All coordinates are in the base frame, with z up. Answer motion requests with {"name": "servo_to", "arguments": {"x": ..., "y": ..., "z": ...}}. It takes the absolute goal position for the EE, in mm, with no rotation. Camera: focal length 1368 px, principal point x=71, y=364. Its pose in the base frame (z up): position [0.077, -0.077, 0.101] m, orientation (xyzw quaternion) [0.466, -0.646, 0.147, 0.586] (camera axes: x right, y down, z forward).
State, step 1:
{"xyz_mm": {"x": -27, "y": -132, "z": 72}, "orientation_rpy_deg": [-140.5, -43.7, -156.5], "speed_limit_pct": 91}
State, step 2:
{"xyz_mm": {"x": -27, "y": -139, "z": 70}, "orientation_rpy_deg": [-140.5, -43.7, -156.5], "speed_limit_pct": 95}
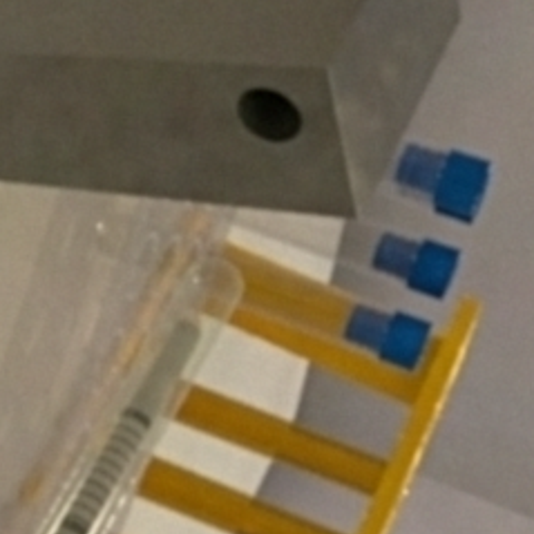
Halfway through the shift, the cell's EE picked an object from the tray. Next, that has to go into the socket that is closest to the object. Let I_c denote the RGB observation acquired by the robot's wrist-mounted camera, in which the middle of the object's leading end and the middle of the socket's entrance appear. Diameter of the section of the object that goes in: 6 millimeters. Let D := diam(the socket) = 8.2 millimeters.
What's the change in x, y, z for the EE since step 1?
{"x": 0, "y": -7, "z": -2}
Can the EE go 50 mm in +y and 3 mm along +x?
{"name": "servo_to", "arguments": {"x": -24, "y": -89, "z": 70}}
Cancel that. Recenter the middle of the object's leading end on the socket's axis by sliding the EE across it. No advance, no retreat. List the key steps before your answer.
Now at {"x": -27, "y": -139, "z": 70}
Move by {"x": -5, "y": -2, "z": -6}
x: -27 - 5 = -32
y: -139 - 2 = -141
z: 70 - 6 = 64
So: {"name": "servo_to", "arguments": {"x": -32, "y": -141, "z": 64}}
